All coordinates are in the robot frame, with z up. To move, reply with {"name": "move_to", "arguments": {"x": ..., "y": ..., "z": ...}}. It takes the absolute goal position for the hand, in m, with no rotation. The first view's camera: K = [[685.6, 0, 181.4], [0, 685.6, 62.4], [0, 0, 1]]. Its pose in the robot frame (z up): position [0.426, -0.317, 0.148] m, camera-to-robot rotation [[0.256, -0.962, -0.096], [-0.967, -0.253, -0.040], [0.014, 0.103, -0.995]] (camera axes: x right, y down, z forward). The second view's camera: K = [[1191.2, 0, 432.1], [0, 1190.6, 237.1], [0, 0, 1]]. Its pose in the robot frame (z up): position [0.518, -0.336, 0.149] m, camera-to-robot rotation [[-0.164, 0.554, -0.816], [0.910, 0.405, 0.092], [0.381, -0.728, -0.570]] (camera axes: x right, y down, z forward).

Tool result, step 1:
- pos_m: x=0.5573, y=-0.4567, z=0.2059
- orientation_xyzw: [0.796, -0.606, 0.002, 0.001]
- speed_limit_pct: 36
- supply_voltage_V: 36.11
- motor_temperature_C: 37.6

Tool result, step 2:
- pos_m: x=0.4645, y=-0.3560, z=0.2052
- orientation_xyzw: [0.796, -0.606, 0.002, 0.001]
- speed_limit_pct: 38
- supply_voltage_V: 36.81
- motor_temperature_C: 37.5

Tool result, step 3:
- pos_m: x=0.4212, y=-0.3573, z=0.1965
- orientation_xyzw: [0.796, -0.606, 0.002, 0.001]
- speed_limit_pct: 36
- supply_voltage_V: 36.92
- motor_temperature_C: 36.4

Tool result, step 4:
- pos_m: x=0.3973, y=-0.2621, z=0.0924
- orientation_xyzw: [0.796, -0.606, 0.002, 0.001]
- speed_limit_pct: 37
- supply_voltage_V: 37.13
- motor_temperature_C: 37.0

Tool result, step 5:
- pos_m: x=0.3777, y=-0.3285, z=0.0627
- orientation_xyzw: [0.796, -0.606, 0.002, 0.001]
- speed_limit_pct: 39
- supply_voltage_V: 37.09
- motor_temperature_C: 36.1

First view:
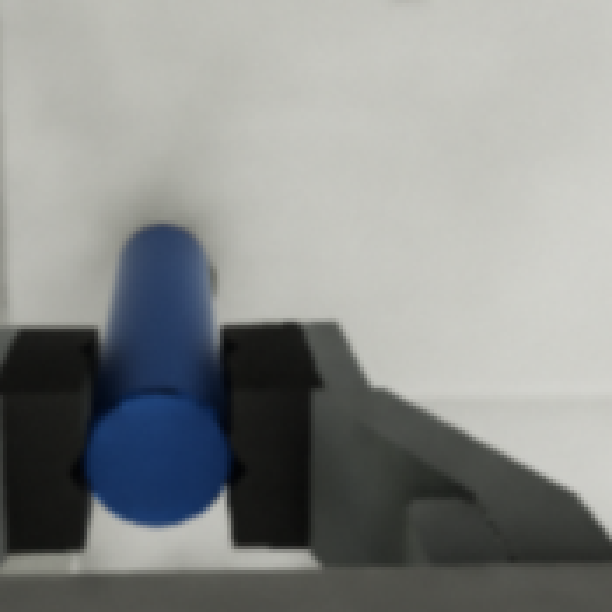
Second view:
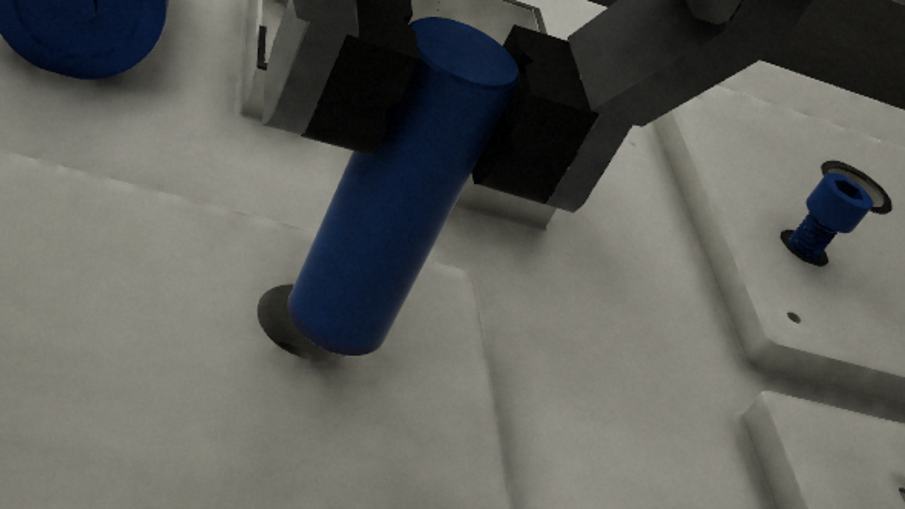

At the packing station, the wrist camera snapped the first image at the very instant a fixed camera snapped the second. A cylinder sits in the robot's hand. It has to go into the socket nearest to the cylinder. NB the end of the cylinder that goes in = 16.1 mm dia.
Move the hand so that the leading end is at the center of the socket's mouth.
{"name": "move_to", "arguments": {"x": 0.3713, "y": -0.3321, "z": 0.0545}}
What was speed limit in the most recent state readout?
39%
